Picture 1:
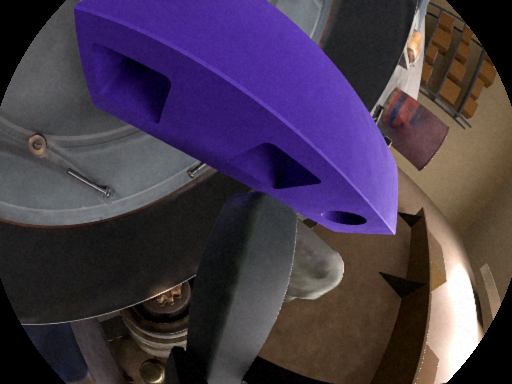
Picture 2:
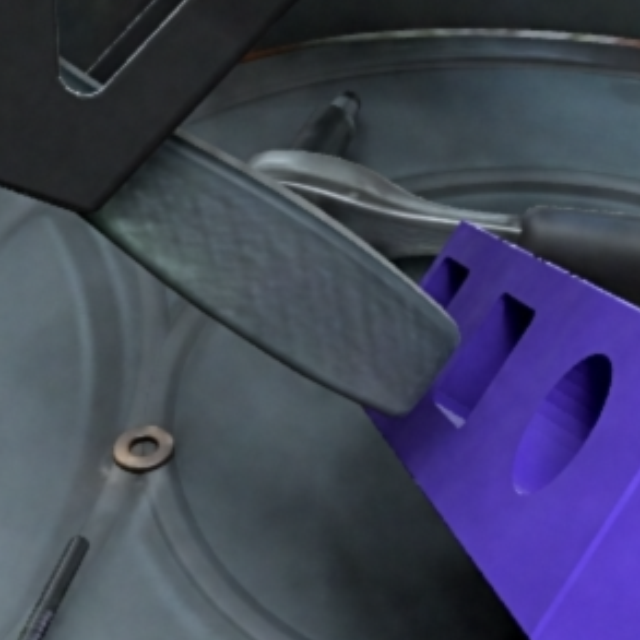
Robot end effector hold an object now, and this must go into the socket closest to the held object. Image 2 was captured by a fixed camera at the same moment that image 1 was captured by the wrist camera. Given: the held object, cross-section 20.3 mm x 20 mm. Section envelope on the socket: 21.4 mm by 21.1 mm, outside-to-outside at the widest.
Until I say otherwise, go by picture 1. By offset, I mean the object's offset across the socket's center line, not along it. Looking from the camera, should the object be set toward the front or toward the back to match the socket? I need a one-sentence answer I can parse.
It should be set toward the front.
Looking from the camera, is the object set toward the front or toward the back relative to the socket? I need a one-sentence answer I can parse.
It is set toward the back.
